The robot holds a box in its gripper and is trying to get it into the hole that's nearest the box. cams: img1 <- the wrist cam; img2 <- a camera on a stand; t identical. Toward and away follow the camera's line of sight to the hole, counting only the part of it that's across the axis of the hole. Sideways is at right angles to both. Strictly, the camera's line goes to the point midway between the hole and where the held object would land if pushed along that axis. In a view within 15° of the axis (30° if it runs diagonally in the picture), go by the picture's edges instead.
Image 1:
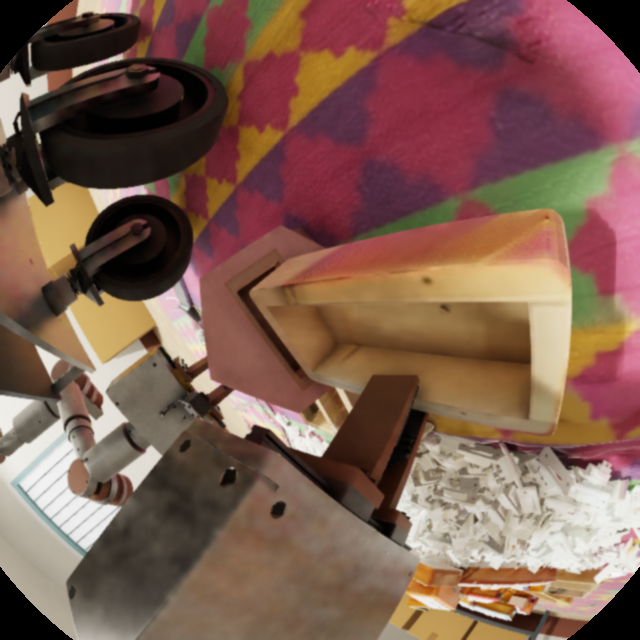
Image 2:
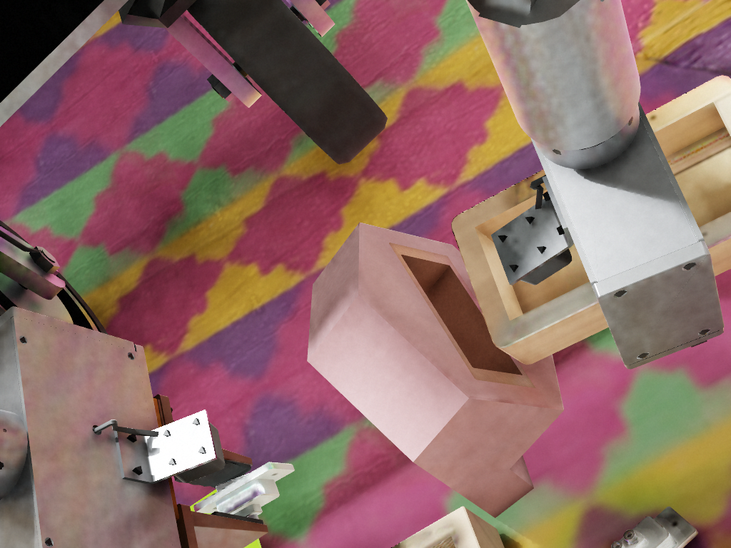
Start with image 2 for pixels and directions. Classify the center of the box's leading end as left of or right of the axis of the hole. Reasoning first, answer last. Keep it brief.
Leading end at (484, 293), hole at (460, 313)
Gap along the axis ≈ 18.3 mm
Pushed straight in, it lands at (464, 317)
Its miss has a component of 5.7 px right
Scale that way ≈ 1.84 px/mm
Offset = 5.7 / 1.84 = 3.1 mm
Answer: Right
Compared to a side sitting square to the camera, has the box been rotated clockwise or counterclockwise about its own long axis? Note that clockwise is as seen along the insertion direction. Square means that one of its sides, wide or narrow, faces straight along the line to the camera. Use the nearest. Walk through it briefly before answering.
Across its leading end, its midline runs from (462, 233) to (508, 356)
Square to the camera, that would run from (452, 229) to (517, 357)
So it's rolled about 26° clockwise
Answer: Clockwise
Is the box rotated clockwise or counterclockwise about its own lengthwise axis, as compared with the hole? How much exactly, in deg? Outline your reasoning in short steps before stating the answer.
Across its leading end, its midline runs from (462, 233) to (508, 356)
Matched to the hole, that would run from (464, 235) to (506, 355)
So it's rolled about 3° counterclockwise
Answer: Counterclockwise, 3°
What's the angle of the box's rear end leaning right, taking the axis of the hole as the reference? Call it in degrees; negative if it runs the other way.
22
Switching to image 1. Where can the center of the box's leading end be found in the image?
(297, 322)
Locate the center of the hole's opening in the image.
(289, 320)
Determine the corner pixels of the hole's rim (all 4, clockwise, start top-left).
(234, 290), (278, 260), (339, 349), (300, 379)
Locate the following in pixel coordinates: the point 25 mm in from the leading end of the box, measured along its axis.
(320, 324)
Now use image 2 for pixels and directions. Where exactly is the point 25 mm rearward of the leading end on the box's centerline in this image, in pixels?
(525, 272)
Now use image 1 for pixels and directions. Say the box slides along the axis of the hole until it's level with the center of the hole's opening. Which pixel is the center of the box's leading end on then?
(292, 322)
